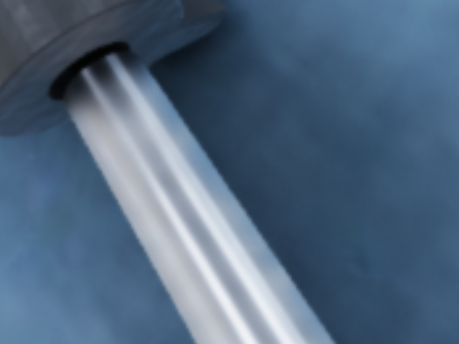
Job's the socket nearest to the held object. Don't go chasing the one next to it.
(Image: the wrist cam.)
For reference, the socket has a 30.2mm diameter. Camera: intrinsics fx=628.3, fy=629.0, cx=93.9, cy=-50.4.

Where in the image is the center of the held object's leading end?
(102, 80)

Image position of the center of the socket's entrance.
(90, 71)

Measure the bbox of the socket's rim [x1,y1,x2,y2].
[48, 41, 130, 100]

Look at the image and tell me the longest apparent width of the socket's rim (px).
96

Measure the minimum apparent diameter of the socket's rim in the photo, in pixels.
32

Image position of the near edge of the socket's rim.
(80, 57)

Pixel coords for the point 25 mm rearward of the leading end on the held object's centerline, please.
(142, 146)

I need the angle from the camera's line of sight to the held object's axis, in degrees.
63

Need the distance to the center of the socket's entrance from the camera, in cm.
20.3 cm

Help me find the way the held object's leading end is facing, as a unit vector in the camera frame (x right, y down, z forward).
[-0.47, -0.65, 0.60]

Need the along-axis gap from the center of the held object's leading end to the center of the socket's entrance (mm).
4

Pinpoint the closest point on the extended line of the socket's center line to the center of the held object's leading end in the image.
(96, 81)

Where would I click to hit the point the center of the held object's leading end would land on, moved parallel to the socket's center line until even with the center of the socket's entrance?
(96, 71)

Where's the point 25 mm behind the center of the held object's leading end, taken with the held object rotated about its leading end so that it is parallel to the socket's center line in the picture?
(145, 149)

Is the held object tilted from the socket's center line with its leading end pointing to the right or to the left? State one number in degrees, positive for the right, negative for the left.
1

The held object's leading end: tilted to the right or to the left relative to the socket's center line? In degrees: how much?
1° right

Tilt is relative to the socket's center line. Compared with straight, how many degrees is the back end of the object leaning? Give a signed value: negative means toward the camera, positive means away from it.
-8°

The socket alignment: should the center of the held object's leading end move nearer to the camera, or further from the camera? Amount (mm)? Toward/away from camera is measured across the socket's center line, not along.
Can't tell exactly from this view: somewhere between 6 mm nearer and 5 mm further. I'd look again from closer, or from another side.
